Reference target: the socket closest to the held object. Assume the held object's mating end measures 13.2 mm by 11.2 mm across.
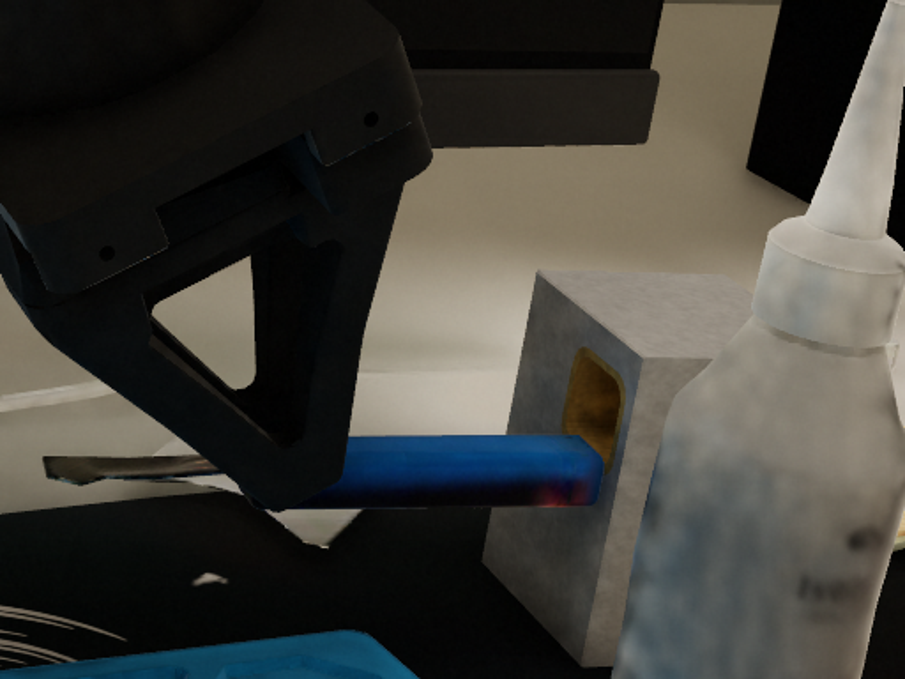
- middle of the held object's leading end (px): (591,469)
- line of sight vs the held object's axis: 61°
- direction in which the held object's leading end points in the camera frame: [0.89, 0.01, 0.45]
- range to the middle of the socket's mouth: 54.8 cm
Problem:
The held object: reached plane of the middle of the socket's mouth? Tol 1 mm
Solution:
yes
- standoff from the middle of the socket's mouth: 0.7 mm
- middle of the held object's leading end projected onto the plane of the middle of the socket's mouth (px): (594,469)
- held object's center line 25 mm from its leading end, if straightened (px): (475,470)
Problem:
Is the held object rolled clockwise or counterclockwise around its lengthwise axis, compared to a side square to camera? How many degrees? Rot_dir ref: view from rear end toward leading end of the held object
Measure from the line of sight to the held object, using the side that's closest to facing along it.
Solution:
24° clockwise
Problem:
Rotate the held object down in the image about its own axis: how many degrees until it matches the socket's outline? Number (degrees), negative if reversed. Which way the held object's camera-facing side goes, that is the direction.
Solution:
0
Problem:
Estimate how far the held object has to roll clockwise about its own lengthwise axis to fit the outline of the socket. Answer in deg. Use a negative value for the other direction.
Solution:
0
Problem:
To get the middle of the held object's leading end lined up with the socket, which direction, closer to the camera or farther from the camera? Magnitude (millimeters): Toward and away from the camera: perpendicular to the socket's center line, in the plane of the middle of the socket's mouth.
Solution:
0.5 mm farther
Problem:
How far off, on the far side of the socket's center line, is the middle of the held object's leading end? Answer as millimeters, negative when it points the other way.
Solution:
-0.5
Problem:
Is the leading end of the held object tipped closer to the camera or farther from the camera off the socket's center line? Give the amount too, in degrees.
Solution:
1° farther
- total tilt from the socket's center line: 1°
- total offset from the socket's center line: 11.8 mm
